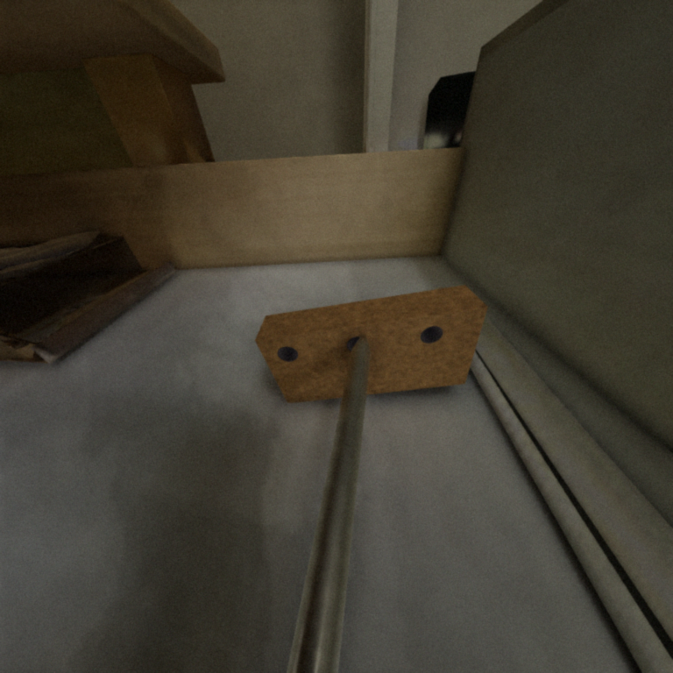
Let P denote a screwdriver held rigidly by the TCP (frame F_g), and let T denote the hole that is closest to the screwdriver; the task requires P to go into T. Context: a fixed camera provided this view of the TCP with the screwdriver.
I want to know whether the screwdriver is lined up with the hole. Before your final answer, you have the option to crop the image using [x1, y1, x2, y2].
[290, 280, 420, 410]
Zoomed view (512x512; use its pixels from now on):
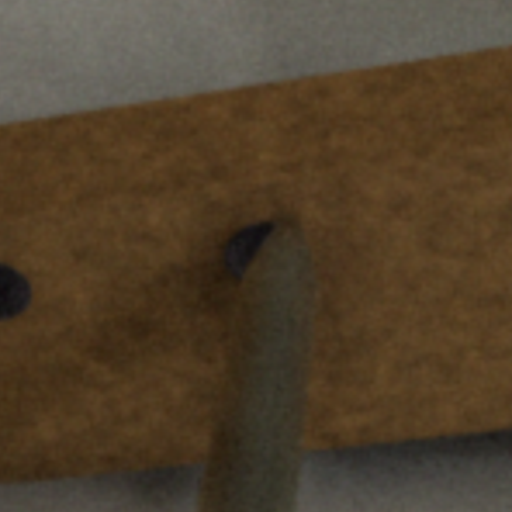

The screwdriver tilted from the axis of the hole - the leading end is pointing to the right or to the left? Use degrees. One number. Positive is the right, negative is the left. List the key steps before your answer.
Leading end at (289, 222)
20 mm back along its center line: (264, 395)
If it were straight, that would be at (318, 395)
The difference has a component of 53.2 px to the left
At about 13.78 px/mm, that's 53.2 / 13.78 = 3.9 mm
Its tail end leans asin(3.9 / 20) = 11° that way, so its leading end points to the right
Answer: 11

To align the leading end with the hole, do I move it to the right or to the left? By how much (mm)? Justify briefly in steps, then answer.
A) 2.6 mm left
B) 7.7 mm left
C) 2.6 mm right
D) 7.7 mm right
Leading end at (289, 222), hole at (265, 255)
Gap along the axis ≈ 1.6 mm
Pushed straight in, it lands at (288, 211)
Its miss has a component of 28.2 px to the right
Scale that way ≈ 10.72 px/mm
Offset = 28.2 / 10.72 = 2.6 mm
Answer: A

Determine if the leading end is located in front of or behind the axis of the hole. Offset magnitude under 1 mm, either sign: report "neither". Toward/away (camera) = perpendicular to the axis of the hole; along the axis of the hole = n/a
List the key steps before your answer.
Leading end at (289, 222), hole at (265, 255)
Gap along the axis ≈ 1.6 mm
Pushed straight in, it lands at (288, 211)
Its miss has a component of 39.5 px toward the viewer
Scale that way ≈ 8.17 px/mm
Offset = 39.5 / 8.17 = 4.8 mm
Answer: In front

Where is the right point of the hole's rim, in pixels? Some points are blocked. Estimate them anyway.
(304, 249)

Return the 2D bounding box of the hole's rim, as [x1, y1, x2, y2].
[227, 225, 304, 283]

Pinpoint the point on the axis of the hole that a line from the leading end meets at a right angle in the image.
(267, 265)
